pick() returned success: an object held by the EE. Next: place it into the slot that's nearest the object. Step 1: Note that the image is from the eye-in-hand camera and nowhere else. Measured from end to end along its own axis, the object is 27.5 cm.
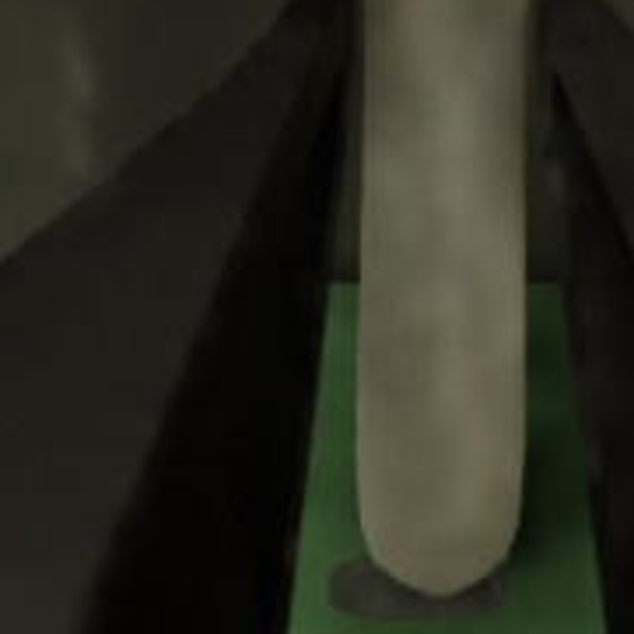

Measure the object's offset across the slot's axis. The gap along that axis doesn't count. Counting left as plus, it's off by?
-4 mm
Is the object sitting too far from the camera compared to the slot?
Yes
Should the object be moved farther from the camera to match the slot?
No
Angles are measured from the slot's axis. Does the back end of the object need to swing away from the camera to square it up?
Yes
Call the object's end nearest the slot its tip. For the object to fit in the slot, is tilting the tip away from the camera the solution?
No
